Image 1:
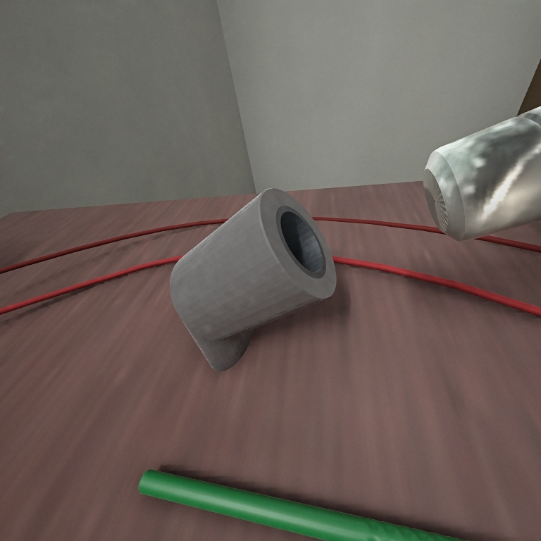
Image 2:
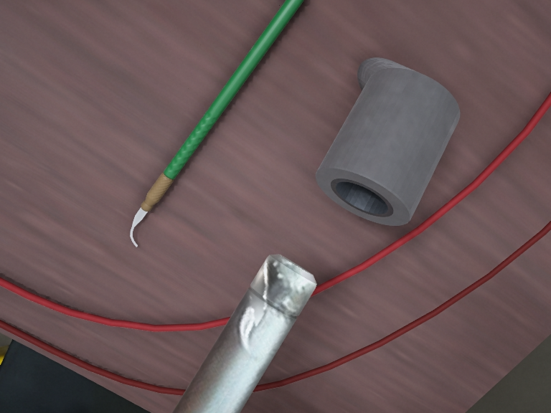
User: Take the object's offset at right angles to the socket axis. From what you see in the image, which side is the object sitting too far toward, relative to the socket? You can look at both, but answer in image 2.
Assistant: The left
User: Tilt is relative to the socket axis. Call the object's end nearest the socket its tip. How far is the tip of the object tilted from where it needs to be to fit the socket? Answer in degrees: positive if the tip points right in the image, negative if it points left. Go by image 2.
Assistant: +3°
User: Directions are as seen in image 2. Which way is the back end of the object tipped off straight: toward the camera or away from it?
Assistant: The back end is tipped away from the camera.
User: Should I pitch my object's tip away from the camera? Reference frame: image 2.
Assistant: Yes.
